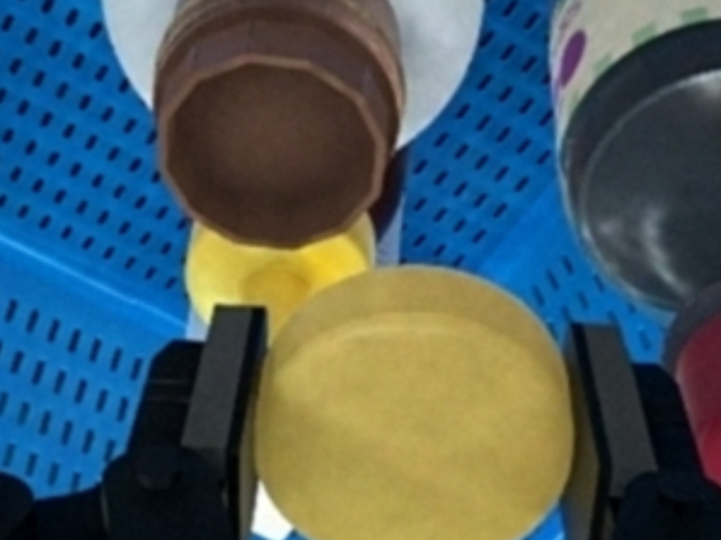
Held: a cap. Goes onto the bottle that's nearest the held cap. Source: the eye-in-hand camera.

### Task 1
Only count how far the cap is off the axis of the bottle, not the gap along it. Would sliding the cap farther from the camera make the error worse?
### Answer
Yes

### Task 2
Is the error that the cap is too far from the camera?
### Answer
Yes

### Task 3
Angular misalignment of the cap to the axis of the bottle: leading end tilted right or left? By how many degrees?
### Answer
Right, 1°

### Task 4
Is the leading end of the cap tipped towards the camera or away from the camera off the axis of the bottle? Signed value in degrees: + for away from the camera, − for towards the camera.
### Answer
7

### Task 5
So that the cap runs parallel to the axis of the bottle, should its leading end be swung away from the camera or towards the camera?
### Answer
Towards

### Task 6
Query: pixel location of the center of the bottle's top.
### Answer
(271, 156)

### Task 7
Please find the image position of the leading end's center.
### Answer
(414, 393)

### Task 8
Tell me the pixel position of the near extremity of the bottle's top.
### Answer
(275, 54)

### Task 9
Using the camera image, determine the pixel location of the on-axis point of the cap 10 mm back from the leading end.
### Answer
(413, 439)

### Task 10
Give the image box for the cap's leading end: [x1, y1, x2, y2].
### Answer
[261, 260, 567, 512]

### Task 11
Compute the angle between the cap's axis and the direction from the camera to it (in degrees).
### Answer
35°

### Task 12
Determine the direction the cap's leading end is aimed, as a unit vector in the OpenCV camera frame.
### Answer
[0.00, -0.60, 0.80]

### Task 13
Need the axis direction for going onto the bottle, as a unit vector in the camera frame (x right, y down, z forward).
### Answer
[0.00, -0.69, 0.72]

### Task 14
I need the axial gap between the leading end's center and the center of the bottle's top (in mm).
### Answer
45 mm

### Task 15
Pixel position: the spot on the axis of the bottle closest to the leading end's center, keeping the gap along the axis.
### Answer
(244, 353)

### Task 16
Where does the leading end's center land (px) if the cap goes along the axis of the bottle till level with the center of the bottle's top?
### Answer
(417, 195)

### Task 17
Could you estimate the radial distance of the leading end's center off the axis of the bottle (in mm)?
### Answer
23 mm
